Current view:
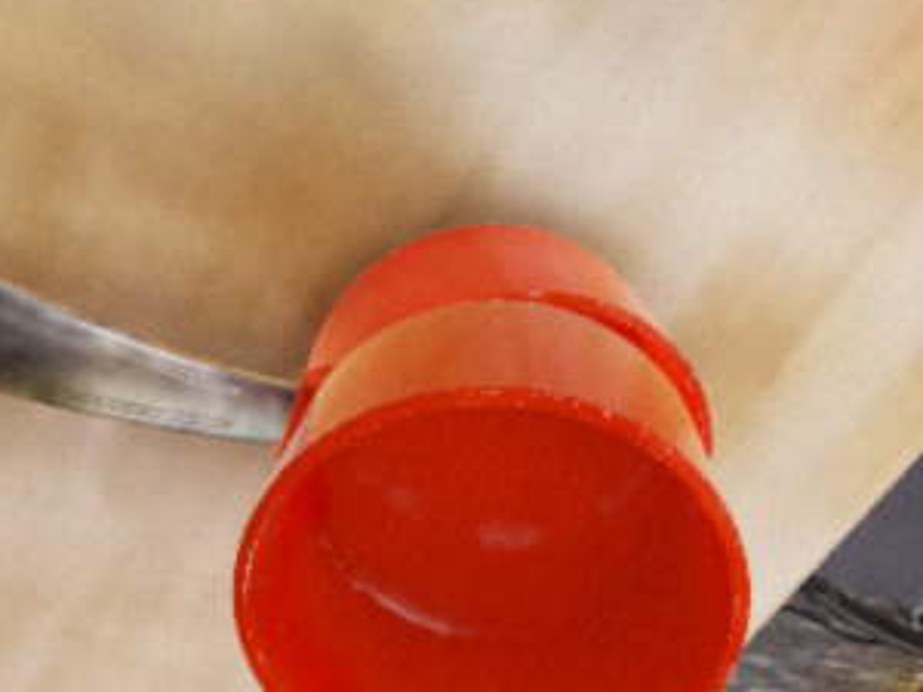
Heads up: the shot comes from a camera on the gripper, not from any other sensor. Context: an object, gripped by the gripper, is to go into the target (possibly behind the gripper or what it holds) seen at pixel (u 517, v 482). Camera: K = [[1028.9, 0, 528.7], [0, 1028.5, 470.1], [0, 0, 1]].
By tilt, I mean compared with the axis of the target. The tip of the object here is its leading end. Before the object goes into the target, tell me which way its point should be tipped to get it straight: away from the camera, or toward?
Toward

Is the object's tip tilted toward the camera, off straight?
No.

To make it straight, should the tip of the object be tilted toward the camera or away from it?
The tip should be tilted 8° toward the camera.

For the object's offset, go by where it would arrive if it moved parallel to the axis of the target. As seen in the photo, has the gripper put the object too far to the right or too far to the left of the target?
It has put it too far to the left.

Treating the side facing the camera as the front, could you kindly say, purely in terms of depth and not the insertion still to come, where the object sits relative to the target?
In front of it

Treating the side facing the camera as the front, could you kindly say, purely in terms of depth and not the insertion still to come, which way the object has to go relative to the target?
Toward the back

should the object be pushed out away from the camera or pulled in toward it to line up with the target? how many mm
pushed out away from the camera, 18 mm

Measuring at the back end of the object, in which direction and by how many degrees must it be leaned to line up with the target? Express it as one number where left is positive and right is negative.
-10°

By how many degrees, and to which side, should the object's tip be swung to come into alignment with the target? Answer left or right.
10 degrees, left
